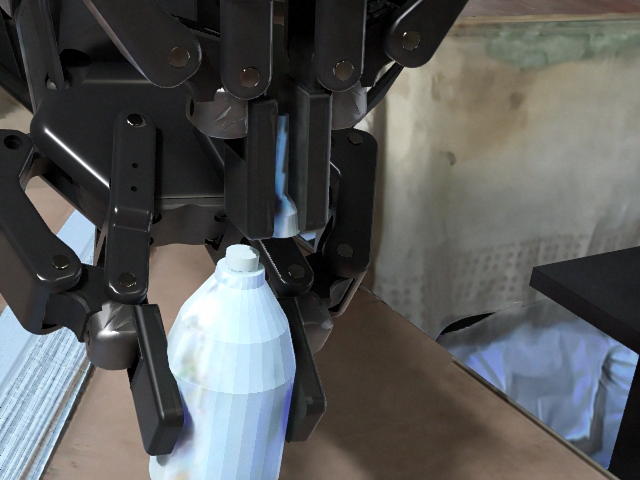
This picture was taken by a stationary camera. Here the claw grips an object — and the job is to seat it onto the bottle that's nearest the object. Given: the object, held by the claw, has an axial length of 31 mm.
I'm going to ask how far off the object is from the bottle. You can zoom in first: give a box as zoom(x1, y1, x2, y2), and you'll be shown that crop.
zoom(120, 30, 400, 310)
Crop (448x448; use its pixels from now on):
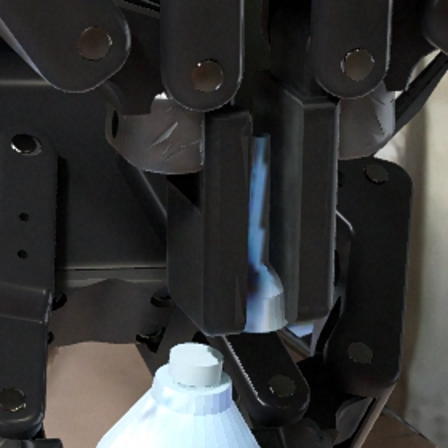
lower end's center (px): (250, 317)
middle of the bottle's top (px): (196, 354)
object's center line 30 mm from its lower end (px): (263, 144)
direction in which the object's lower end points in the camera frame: [-0.08, 0.92, 0.38]
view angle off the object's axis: 68 degrees
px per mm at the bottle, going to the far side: 2.5
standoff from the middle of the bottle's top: 0.0096 m
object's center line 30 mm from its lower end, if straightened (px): (274, 147)
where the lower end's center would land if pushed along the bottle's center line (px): (243, 368)
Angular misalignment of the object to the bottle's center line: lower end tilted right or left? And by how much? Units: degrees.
right, 4 degrees
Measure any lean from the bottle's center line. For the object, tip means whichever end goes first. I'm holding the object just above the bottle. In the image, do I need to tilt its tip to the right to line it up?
No
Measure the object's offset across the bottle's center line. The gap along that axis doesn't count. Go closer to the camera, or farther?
Farther.
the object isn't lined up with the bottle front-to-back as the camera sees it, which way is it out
forward, toward the camera
